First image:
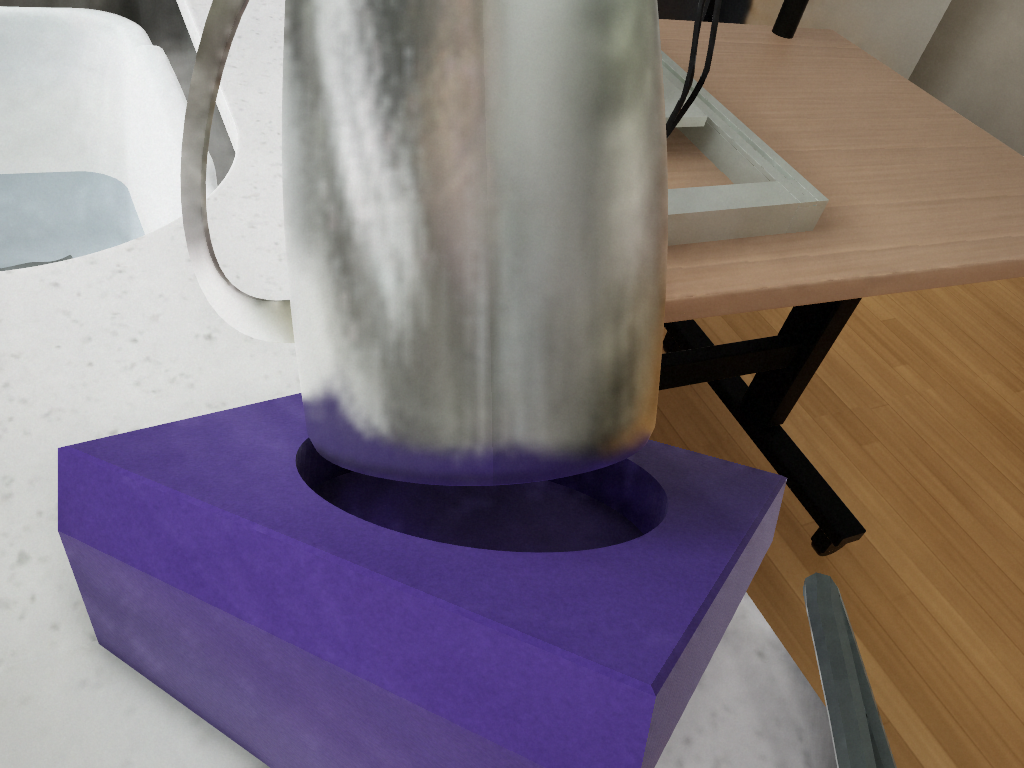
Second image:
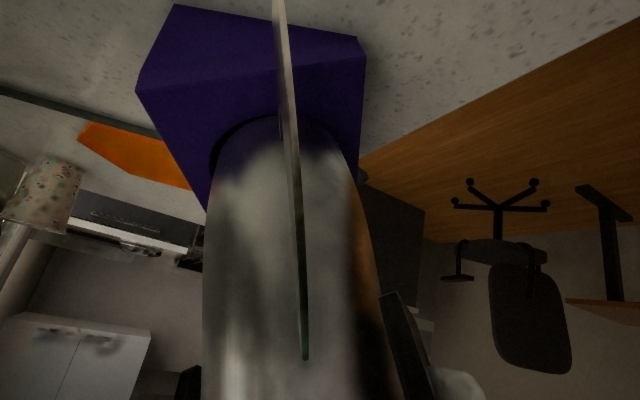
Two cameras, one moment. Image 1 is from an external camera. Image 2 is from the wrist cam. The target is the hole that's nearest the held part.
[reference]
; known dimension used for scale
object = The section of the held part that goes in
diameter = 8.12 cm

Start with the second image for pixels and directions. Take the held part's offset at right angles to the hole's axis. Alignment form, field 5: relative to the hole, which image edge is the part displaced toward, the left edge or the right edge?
Right edge
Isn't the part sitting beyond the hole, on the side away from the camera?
No
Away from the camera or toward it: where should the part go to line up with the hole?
Away from it
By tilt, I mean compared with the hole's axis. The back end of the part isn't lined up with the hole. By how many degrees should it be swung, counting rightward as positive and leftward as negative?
+3.5°
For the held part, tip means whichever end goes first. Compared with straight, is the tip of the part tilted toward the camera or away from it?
The tip is tilted 8.0° away from the camera.
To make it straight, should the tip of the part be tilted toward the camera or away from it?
The tip should be tilted 8.0° toward the camera.
